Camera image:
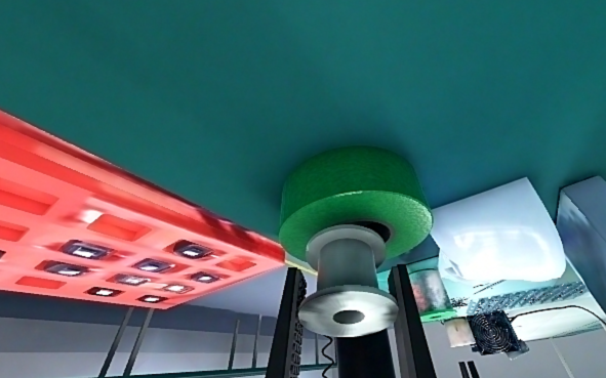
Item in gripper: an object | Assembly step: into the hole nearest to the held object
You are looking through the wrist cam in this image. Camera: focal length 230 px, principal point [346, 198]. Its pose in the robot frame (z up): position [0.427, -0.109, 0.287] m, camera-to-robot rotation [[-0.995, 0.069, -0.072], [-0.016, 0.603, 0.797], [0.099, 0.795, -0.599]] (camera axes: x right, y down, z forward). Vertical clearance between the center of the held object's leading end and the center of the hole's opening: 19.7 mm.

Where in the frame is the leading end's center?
[346, 252]
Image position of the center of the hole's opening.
[357, 238]
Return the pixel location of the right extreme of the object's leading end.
[385, 248]
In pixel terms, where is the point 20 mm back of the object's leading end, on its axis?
[347, 281]
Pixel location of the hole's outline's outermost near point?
[355, 221]
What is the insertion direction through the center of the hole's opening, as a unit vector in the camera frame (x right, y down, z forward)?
[-0.10, -0.79, 0.60]
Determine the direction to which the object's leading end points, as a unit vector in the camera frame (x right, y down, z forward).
[-0.04, -0.63, 0.77]
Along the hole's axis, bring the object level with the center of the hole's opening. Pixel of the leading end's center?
[343, 225]
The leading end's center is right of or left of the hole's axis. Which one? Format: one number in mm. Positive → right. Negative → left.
-9
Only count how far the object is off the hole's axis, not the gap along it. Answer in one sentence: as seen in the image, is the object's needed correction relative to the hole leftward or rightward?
Its needed correction is rightward.
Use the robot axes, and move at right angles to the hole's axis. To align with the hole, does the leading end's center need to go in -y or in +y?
+y
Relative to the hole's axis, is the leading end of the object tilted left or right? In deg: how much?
2° right
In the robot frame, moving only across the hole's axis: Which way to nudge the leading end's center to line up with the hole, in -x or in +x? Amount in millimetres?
11 mm -x
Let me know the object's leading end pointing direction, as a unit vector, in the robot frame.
[-0.06, 0.23, -0.97]
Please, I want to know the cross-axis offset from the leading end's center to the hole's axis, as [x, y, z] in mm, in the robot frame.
[-10.6, 22.0, 0.0]
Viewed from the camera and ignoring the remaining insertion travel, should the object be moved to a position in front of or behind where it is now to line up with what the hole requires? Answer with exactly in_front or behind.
behind
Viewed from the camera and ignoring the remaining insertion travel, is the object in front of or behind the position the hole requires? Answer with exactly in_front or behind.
in_front
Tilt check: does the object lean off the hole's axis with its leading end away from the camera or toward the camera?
away
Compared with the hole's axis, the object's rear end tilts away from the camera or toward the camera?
toward
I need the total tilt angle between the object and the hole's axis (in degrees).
14
